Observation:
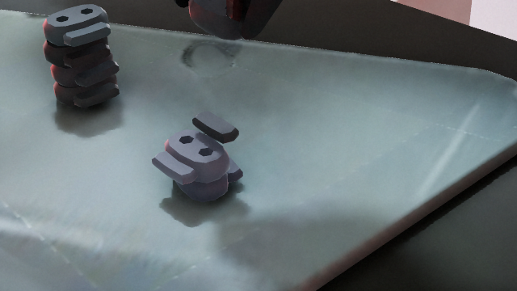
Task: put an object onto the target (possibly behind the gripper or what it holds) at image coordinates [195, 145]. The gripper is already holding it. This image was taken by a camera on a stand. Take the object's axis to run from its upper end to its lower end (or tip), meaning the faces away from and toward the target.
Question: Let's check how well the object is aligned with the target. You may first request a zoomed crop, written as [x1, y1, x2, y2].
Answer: [140, 0, 370, 230]
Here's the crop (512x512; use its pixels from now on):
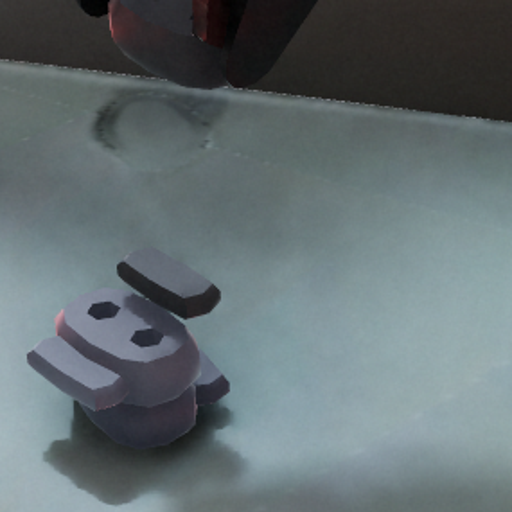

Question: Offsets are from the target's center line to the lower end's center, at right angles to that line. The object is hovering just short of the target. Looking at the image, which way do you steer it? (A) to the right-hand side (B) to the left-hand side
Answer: B

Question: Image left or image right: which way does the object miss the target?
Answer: Image right

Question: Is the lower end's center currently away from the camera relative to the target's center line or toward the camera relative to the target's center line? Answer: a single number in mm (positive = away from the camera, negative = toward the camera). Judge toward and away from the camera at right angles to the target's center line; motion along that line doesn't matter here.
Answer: +7.5

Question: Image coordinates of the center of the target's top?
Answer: (124, 323)

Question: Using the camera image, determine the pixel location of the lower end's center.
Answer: (187, 55)

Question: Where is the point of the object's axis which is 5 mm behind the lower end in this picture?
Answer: (184, 20)

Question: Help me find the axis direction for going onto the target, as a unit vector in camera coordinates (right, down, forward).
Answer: [0.03, 0.82, 0.57]

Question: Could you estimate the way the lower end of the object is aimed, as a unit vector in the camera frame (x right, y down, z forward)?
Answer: [0.03, 0.81, 0.58]

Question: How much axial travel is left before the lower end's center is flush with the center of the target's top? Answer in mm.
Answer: 34.8 mm

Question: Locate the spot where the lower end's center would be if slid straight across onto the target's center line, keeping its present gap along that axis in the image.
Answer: (104, 89)

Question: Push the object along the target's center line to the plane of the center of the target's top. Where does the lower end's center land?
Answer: (200, 286)

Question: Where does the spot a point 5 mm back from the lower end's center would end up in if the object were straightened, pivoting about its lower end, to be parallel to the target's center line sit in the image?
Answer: (184, 19)

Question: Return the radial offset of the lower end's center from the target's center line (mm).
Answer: 12.9 mm

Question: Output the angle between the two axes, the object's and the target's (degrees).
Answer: 1°
